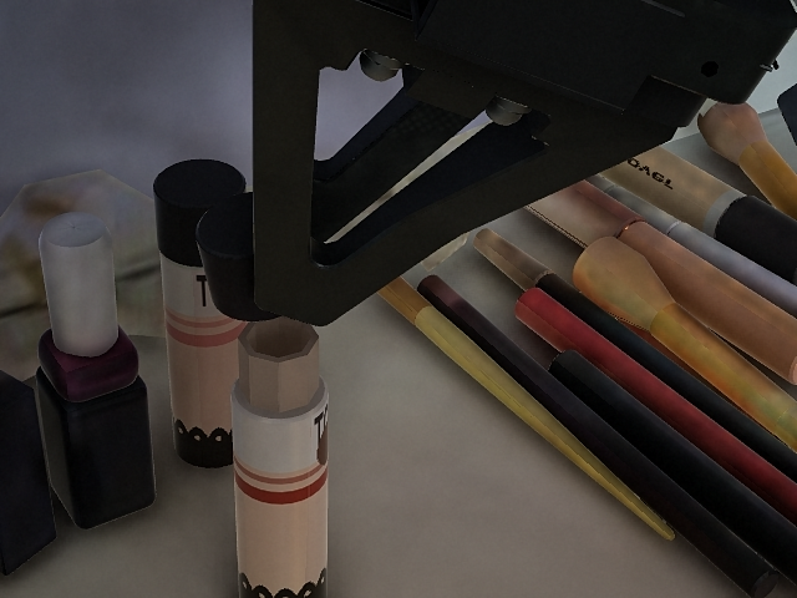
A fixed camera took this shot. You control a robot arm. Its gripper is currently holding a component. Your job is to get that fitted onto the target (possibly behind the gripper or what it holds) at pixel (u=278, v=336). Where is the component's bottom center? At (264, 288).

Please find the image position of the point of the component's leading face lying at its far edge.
(262, 256)

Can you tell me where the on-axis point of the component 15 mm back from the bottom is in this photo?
(249, 226)

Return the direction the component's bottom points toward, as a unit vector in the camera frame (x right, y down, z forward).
[0.12, 0.75, 0.65]

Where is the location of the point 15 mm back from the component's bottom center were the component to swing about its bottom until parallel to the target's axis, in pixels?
(262, 222)

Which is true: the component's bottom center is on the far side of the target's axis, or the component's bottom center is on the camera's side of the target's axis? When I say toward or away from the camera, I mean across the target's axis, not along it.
far side

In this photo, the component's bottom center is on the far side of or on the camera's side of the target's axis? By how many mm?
far side, 3.2 mm

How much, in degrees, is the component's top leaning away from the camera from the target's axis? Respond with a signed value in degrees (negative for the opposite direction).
-4

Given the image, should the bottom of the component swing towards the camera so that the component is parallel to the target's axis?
yes

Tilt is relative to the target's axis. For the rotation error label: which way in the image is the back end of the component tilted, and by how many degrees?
Left, 9°

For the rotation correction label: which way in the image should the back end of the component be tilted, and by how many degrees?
Right, 9°

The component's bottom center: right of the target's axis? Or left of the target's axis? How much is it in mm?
left, 2.6 mm
